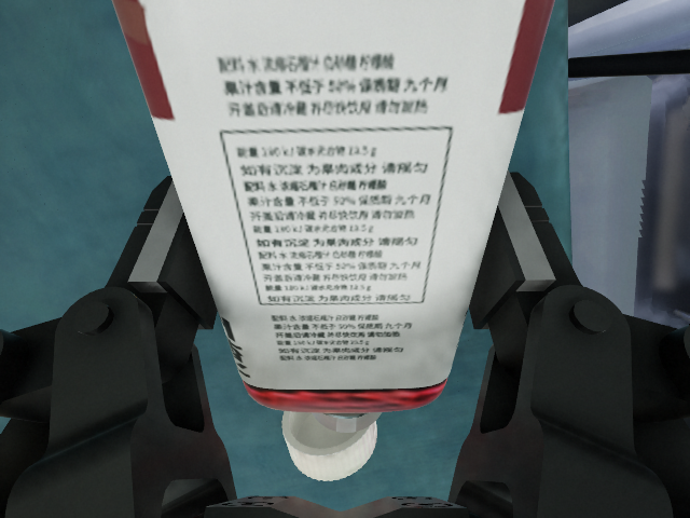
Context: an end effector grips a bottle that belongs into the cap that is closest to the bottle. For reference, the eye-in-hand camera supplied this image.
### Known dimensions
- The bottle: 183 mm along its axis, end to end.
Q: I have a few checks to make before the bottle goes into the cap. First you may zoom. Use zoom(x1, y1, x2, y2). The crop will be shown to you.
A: zoom(80, 118, 480, 518)
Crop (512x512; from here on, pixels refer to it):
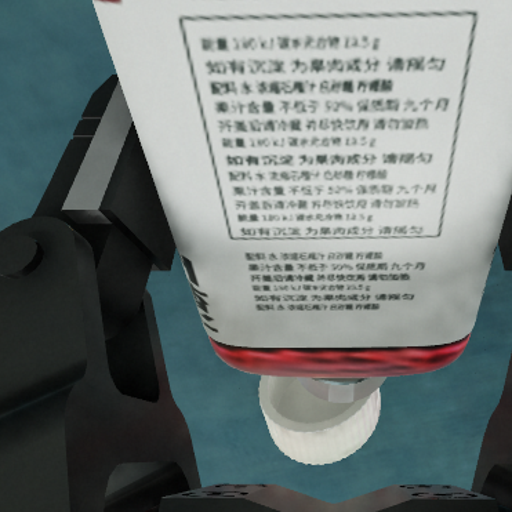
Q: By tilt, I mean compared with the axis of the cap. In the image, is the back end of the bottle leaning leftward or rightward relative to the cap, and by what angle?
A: Rightward, 5.0°
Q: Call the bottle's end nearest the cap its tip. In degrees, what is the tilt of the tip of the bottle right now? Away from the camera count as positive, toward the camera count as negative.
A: +13.7°
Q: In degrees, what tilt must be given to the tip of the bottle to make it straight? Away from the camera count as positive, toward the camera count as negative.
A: -13.7°
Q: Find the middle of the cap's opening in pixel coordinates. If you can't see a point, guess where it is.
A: (317, 375)
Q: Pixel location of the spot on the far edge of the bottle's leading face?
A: (332, 310)
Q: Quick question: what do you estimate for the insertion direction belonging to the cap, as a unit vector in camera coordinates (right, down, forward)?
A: [0.15, 0.91, 0.38]
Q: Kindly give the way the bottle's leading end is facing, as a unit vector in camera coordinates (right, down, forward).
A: [0.02, 0.82, 0.57]
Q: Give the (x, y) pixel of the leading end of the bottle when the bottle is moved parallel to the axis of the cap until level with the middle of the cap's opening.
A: (345, 372)
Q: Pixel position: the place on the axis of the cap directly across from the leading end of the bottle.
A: (312, 355)
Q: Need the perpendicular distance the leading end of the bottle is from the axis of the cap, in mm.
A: 9.7
